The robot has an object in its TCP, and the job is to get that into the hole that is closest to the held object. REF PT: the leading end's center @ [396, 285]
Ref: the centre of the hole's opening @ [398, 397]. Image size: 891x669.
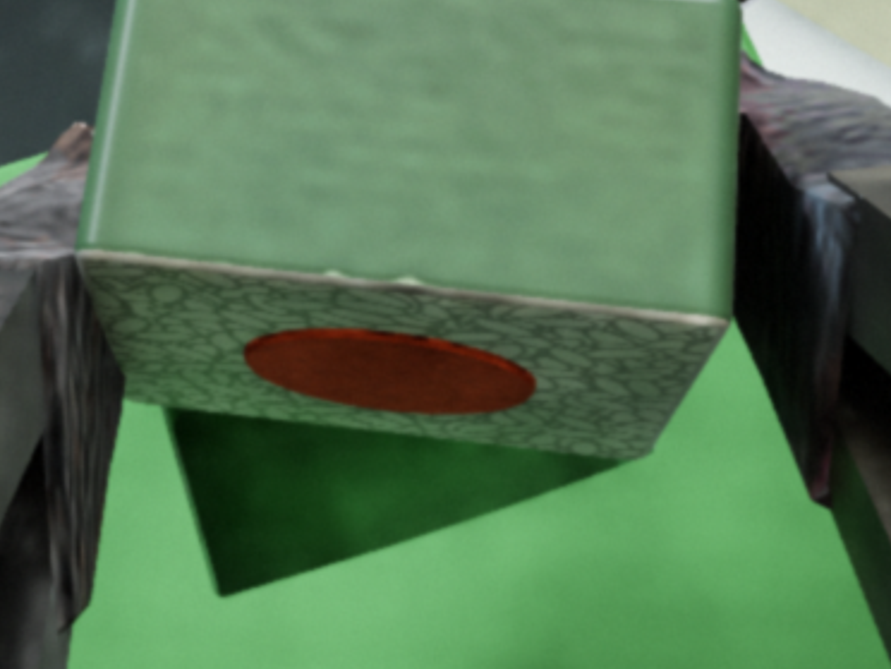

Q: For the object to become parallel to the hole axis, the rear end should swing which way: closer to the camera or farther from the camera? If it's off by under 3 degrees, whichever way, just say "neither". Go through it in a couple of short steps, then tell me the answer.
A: If it were straight, the object would be seen about 19° from end-on
It's seen about 15° from end-on
Its rear end leans 19 - 15 = 4° closer to the camera, so its leading end points farther from the camera
=> farther
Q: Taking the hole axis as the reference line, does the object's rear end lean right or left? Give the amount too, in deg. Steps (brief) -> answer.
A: Leading end at [396, 285]
30 mm back along its center line: [403, 154]
If it were straight, that would be at [392, 120]
The difference has a component of 10.4 px right
At about 16.6 px/mm, that's 10.4 / 16.6 = 0.6 mm
Its rear end leans asin(0.6 / 30) = 1° that way, so its leading end points left
=> 1 degree right
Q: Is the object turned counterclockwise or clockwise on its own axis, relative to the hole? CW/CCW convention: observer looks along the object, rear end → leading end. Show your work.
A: Across its leading end, its midline runs from [142, 257] to [654, 312]
Matched to the hole, that would run from [149, 365] to [636, 207]
So it's rolled about 24° clockwise
=> clockwise
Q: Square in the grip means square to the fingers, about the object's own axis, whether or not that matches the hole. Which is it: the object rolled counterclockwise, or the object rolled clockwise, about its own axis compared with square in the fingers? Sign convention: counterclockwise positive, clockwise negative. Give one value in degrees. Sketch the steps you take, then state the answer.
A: Across its leading end, its midline runs from [142, 257] to [654, 312]
Square in the fingers, that would run from [139, 304] to [652, 265]
So it's rolled about 11° clockwise
=> -11
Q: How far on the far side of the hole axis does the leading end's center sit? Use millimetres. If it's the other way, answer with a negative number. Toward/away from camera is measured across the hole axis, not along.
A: -0.3
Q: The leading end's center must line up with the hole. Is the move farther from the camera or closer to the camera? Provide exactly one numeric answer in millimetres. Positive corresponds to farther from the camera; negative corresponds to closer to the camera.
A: 0.3
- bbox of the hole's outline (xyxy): [142, 207, 662, 605]
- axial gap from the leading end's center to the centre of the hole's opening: 29.5 mm
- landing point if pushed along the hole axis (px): [399, 400]
